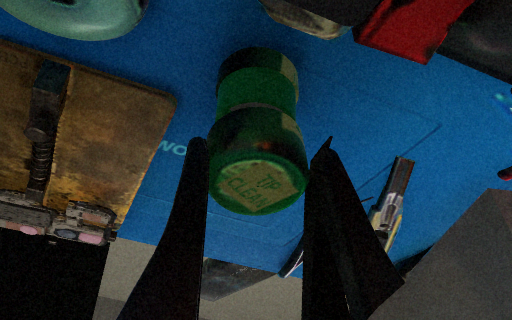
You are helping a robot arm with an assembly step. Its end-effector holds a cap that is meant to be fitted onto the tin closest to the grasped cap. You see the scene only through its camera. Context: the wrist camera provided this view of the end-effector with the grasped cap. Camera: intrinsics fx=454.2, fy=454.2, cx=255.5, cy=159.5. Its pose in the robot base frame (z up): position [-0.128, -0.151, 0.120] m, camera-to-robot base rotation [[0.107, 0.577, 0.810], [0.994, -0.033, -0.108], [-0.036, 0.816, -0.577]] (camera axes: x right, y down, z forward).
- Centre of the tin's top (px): (255, 127)
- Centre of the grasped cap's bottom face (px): (254, 145)
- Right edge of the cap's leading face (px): (302, 144)
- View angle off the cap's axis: 43°
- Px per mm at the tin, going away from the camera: 2.0
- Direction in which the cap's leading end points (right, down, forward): [-0.05, -0.70, 0.71]

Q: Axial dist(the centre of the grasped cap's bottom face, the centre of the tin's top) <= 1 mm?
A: No
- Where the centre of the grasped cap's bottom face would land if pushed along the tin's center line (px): (255, 122)
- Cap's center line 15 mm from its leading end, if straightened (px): (252, 186)
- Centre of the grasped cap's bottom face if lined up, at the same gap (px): (254, 149)

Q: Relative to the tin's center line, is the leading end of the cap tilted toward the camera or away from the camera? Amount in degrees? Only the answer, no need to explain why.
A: Away, 10°

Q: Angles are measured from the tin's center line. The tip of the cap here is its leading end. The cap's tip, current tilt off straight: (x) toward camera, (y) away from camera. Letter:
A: y

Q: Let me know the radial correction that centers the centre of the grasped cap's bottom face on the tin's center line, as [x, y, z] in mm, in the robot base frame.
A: [2.1, -0.3, 0.0]

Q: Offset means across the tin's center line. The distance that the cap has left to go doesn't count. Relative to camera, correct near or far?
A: Far

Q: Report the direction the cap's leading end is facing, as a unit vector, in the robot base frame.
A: [0.16, -0.11, -0.98]

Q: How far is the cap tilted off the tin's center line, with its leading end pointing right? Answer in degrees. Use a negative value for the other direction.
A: -5

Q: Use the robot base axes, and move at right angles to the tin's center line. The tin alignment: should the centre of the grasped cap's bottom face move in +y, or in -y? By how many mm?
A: -y, 0.3 mm

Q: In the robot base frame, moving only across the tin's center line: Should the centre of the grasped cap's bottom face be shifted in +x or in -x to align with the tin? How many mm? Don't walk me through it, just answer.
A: +x, 2.1 mm
